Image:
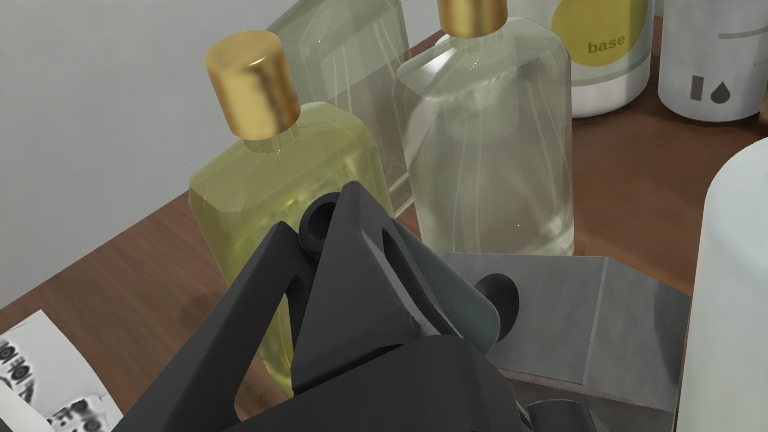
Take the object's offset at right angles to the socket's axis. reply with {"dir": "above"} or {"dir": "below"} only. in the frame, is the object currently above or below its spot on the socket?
{"dir": "below"}
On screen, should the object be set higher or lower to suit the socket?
higher
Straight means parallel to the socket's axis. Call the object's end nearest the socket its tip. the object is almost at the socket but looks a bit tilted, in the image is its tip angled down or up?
its tip is angled down.
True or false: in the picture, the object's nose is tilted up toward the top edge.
False
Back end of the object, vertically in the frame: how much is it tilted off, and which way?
11°, up
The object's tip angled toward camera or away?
away
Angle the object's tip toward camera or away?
toward
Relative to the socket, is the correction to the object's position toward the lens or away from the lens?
Away from the lens
